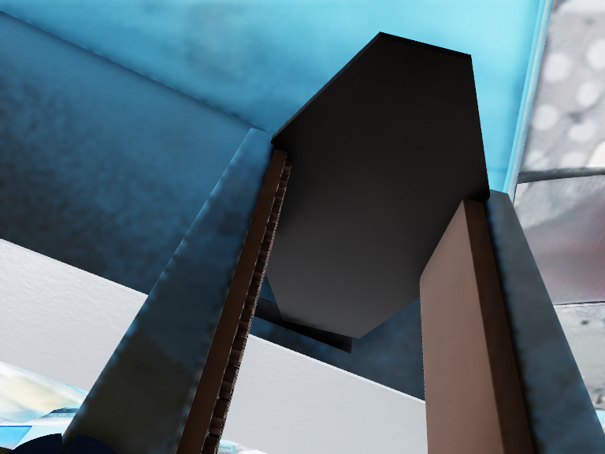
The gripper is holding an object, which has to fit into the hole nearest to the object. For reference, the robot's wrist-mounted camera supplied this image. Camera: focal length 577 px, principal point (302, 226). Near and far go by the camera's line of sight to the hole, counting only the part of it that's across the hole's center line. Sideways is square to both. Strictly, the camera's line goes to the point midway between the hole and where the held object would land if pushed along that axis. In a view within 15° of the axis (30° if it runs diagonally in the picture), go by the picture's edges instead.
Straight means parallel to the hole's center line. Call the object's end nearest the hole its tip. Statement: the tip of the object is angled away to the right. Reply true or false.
true
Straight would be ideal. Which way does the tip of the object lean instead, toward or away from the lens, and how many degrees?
Away from the lens, 10°
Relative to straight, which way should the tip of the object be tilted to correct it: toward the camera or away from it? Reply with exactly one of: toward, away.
toward
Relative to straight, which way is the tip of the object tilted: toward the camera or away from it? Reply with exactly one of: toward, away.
away
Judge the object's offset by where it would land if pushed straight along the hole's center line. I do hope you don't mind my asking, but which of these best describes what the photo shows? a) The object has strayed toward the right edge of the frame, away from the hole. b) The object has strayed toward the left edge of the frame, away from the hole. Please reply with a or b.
a
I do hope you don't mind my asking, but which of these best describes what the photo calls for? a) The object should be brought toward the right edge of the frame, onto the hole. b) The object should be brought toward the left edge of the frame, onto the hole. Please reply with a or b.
b
